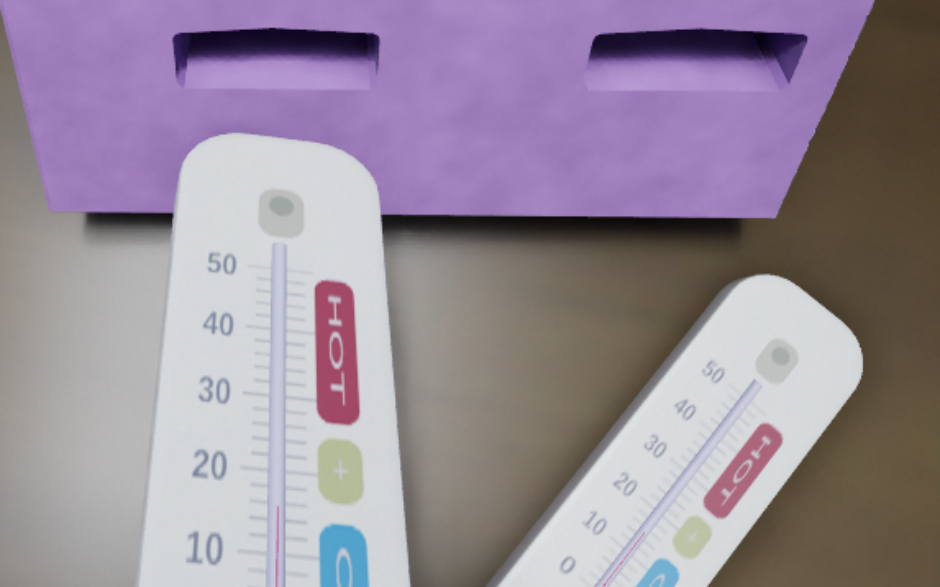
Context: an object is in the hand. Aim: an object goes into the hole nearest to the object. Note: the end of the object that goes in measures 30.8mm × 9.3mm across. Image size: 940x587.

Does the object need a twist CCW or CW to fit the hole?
It needs a 10.5° twist CCW.
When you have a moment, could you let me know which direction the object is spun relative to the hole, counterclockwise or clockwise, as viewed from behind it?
Clockwise
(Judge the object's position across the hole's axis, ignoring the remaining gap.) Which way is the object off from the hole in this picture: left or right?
right
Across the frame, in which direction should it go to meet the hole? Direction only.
left
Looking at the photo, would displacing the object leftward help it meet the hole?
Yes
